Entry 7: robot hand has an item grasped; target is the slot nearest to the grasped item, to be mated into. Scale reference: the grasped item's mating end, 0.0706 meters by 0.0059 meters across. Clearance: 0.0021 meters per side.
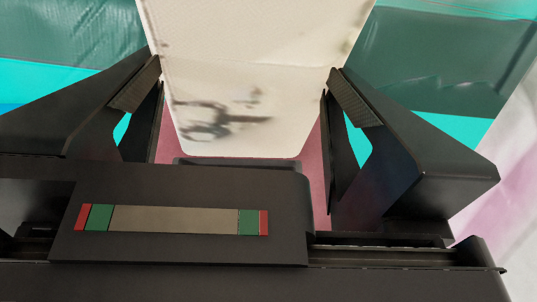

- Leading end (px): [241, 153]
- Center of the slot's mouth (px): [238, 166]
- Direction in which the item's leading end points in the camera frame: [-0.12, 0.45, 0.89]
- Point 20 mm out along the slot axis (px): [238, 150]
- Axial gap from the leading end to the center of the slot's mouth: 8.5 mm
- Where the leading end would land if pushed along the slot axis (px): [241, 160]
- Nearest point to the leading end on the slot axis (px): [238, 159]
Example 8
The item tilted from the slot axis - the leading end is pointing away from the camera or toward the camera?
Away
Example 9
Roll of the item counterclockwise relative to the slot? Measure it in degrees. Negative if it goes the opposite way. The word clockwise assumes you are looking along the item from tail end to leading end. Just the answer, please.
1
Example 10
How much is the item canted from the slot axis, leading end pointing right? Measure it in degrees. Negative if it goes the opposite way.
-1
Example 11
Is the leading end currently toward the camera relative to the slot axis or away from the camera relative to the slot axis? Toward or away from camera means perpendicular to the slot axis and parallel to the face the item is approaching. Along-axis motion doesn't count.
Away
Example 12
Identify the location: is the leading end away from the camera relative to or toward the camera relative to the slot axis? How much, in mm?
4.4 mm away
